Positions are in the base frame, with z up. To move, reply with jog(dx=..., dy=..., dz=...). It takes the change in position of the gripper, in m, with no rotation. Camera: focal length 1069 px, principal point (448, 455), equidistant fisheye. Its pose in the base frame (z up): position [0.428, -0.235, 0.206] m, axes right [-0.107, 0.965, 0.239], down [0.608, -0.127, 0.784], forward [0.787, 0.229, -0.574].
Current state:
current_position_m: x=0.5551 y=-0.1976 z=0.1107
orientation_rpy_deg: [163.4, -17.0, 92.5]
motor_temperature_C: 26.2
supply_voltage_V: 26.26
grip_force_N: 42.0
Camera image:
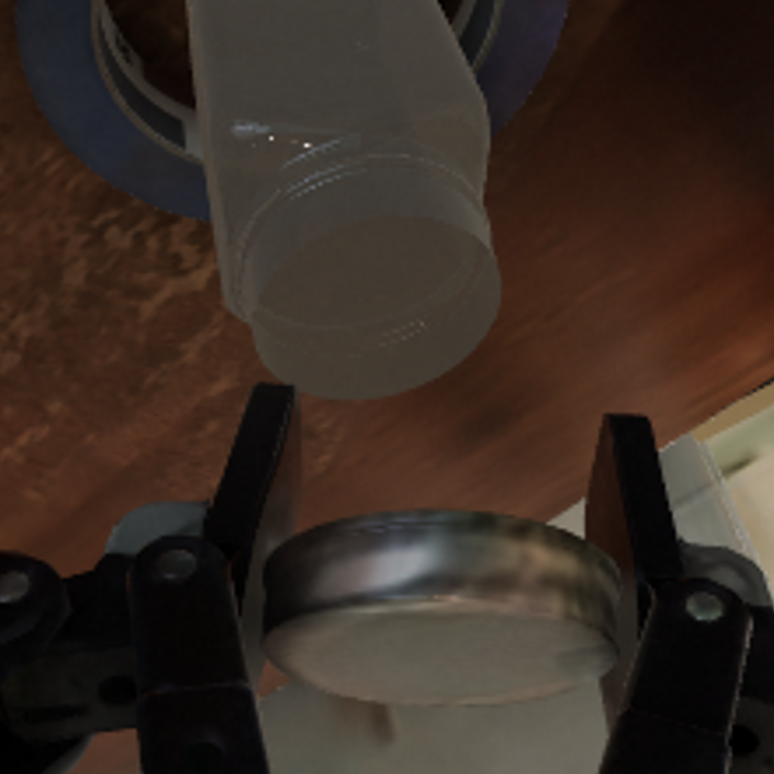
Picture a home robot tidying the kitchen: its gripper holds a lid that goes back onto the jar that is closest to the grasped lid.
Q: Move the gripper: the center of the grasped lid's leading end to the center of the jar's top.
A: jog(dx=-0.0087, dy=-0.0005, dz=-0.0393)
